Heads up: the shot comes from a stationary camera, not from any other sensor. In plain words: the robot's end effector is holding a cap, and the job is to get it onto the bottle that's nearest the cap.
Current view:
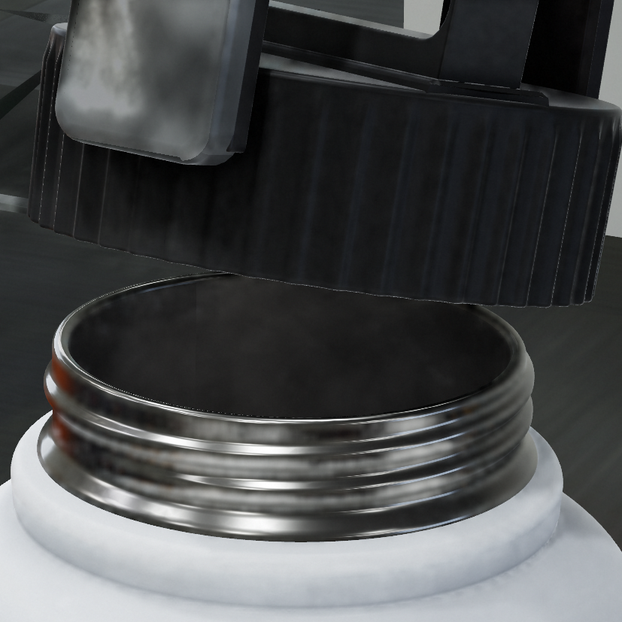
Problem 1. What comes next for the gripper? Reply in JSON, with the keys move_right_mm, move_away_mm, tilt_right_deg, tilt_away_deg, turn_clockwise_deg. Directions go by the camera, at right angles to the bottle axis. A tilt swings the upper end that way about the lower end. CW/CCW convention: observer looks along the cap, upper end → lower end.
{"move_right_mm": -2.2, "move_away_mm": 1.6, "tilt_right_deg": -7, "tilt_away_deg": -12, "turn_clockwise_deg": 0}
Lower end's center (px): (310, 257)
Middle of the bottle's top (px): (289, 338)
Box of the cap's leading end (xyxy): [27, 208, 592, 310]
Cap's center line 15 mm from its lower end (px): (328, 133)
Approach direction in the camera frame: [-0.02, 0.94, 0.33]
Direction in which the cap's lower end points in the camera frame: [-0.15, 0.98, 0.13]
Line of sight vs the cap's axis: 84°
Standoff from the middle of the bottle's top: 11 mm
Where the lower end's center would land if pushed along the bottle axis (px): (307, 343)
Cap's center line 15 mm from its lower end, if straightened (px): (313, 136)
